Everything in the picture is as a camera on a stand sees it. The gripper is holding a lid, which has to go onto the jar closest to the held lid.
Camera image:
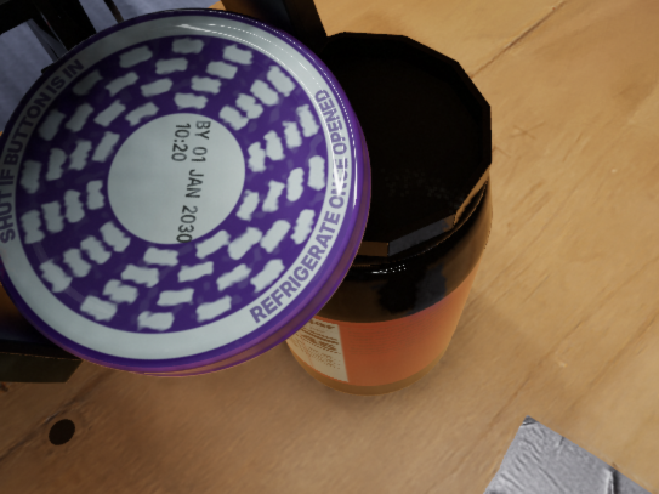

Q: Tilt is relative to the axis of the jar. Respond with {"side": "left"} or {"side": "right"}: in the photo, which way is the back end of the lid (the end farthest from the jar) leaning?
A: {"side": "left"}

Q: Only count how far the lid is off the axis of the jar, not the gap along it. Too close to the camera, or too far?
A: Too close.

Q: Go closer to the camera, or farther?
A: Farther.

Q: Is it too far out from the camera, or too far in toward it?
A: Too far in toward the camera, 16.0 mm.

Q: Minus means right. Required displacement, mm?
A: -36.8 mm

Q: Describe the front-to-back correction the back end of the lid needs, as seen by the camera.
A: Leaning away from the camera

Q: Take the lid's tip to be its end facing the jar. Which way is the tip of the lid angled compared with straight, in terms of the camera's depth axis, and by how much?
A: Away from the camera, 13°

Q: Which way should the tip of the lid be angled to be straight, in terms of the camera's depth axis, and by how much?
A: Toward the camera, 13°
